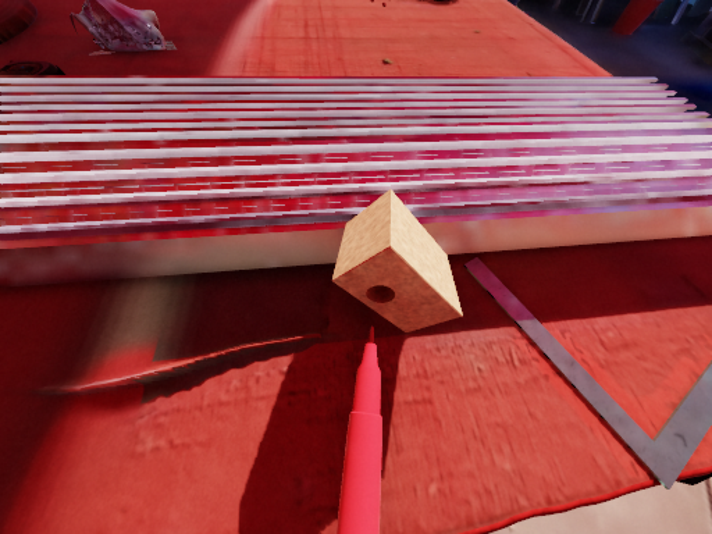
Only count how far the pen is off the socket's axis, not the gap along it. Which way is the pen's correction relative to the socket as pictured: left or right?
Right
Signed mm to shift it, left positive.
-3 mm
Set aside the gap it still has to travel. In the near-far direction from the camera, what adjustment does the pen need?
Move it farther from the camera.
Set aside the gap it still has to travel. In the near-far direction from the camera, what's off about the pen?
It's too near the camera.
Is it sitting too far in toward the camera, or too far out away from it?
Too far in toward the camera
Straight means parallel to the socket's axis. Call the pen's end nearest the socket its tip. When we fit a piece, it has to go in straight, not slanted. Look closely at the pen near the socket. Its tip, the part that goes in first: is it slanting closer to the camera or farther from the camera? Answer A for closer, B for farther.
A
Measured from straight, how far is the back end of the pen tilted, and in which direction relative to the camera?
5.2°, away from the camera
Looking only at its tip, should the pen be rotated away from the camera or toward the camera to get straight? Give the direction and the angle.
Away from the camera, 5.2°
